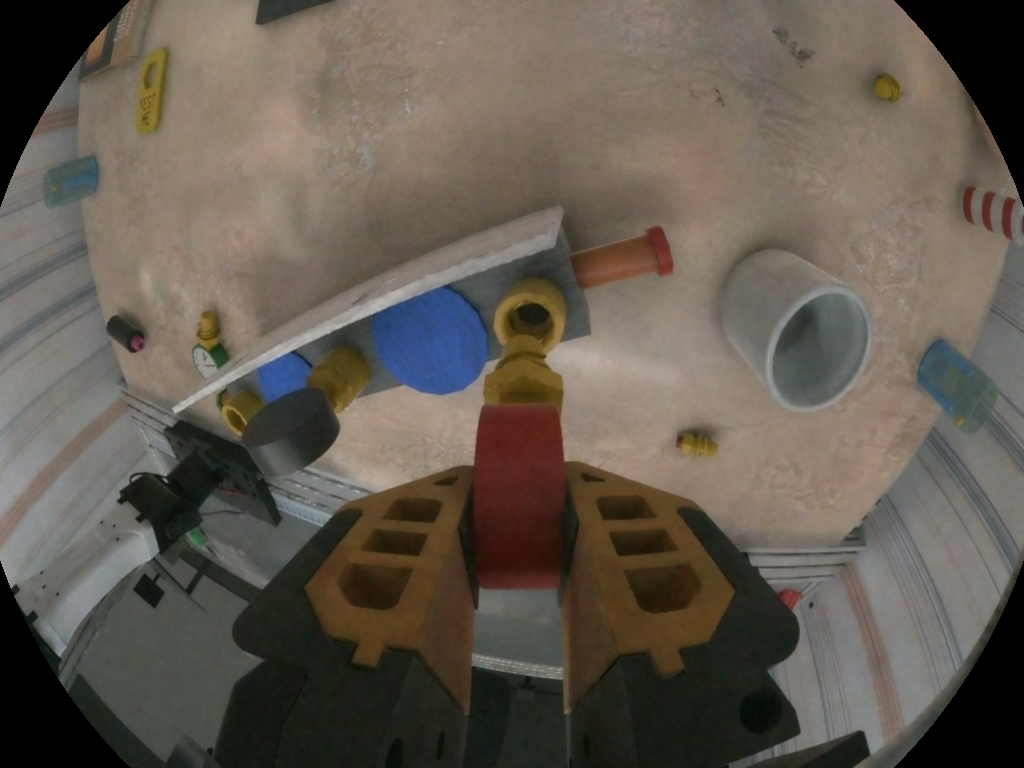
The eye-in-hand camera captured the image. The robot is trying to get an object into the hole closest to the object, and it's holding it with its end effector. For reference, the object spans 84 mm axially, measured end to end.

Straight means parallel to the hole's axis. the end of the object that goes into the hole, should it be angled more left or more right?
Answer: right

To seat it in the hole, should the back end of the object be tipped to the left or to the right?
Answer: left

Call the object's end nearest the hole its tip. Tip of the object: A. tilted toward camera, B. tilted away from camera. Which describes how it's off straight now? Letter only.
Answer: A

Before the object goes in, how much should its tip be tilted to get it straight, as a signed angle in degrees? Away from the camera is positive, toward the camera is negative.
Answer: +10°

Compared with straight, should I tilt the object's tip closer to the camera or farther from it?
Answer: Farther from the camera.
